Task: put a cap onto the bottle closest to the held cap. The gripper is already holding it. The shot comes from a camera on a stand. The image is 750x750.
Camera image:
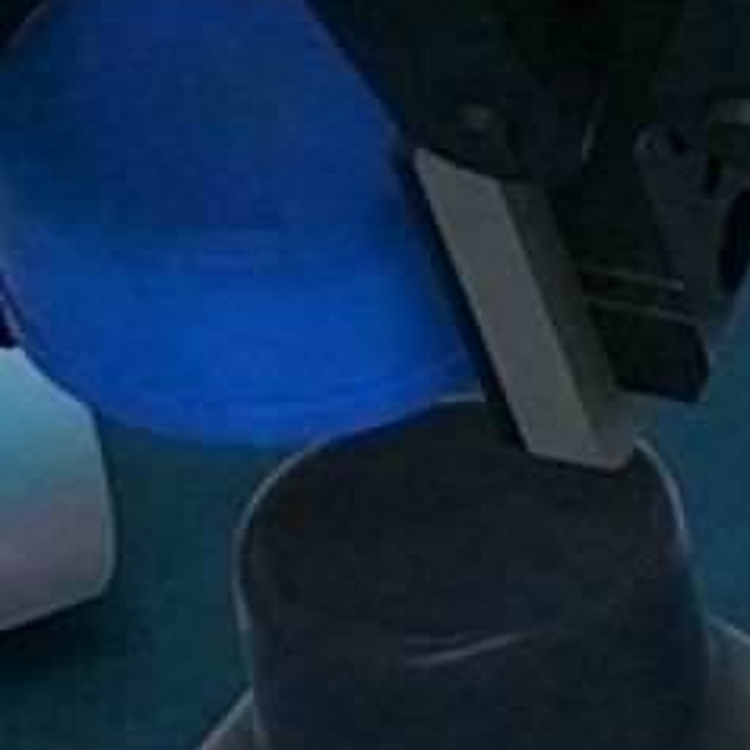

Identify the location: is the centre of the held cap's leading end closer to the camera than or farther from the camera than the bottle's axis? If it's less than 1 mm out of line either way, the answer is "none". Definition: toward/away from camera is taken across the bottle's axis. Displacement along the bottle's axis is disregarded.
farther
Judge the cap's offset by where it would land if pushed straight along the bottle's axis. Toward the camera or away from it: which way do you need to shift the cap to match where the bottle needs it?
Toward
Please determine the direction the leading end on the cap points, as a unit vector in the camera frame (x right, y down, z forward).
[0.02, 0.78, 0.63]
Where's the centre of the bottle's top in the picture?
(451, 515)
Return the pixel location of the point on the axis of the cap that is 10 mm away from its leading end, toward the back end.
(267, 141)
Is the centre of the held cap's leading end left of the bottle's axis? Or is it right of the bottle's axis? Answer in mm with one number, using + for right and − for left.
-7.5
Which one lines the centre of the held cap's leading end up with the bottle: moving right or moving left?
right
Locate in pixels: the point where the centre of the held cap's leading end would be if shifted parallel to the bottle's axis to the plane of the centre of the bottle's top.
(318, 467)
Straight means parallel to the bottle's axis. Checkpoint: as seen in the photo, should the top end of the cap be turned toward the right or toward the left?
left
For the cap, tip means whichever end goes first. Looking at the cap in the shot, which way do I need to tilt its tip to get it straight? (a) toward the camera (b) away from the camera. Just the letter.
a
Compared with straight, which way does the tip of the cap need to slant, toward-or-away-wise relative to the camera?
Toward the camera
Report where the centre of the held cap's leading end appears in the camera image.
(281, 271)
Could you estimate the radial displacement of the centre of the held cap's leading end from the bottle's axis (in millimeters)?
10.5
